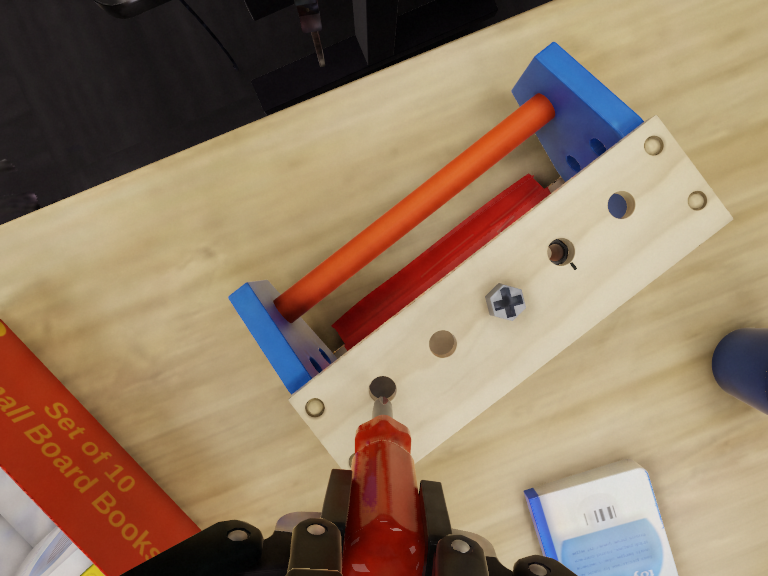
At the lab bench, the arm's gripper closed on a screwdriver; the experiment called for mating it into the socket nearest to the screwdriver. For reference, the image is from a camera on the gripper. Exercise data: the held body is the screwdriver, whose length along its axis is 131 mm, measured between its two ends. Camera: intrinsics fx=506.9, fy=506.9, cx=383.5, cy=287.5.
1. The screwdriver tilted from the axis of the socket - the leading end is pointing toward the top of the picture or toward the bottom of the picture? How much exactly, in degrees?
5° up
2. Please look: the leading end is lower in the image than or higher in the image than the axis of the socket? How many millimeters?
5 mm lower
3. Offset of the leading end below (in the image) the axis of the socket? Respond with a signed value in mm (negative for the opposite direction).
5
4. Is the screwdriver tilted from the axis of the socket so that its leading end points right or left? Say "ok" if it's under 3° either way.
ok
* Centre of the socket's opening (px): (382, 389)
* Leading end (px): (382, 399)
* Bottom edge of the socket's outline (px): (382, 403)
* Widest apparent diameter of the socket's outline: 28 px
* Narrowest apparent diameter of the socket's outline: 27 px
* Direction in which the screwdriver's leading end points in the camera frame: [-0.01, -0.13, 0.99]
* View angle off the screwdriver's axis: 20°
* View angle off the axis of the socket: 14°
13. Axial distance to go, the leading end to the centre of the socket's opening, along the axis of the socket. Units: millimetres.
Unclear when looking along the axis: roughly 0 to 23 mm. A look from the side would help.
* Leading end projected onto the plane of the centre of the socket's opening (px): (382, 398)
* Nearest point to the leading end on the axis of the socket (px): (382, 390)
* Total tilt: 5°
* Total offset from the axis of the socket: 5 mm
